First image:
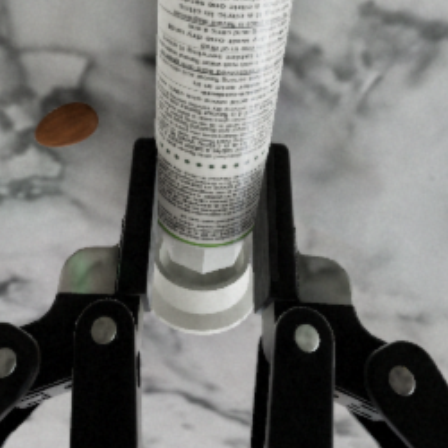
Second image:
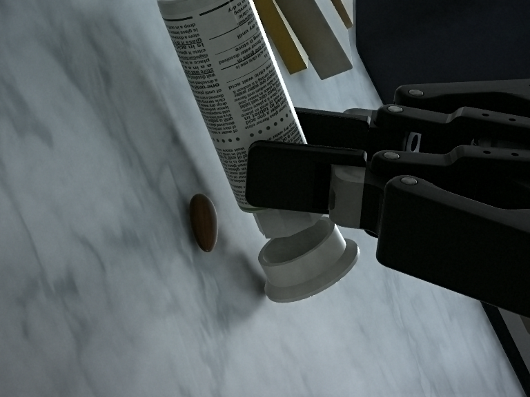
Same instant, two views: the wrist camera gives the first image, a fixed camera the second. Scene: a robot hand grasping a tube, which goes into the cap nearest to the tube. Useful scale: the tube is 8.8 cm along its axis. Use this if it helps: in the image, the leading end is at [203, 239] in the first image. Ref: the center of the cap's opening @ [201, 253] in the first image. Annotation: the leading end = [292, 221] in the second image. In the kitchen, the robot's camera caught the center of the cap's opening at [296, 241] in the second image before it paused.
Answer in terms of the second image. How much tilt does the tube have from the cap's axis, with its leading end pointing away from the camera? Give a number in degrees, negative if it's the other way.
0

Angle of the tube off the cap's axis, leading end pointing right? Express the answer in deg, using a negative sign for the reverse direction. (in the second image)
-6

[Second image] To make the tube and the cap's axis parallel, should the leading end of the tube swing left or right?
right
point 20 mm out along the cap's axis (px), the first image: [204, 198]
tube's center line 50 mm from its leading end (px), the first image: [216, 92]
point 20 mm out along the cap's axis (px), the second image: [269, 192]
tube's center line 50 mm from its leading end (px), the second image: [240, 88]
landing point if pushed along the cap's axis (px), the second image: [302, 238]
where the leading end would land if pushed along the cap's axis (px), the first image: [202, 258]
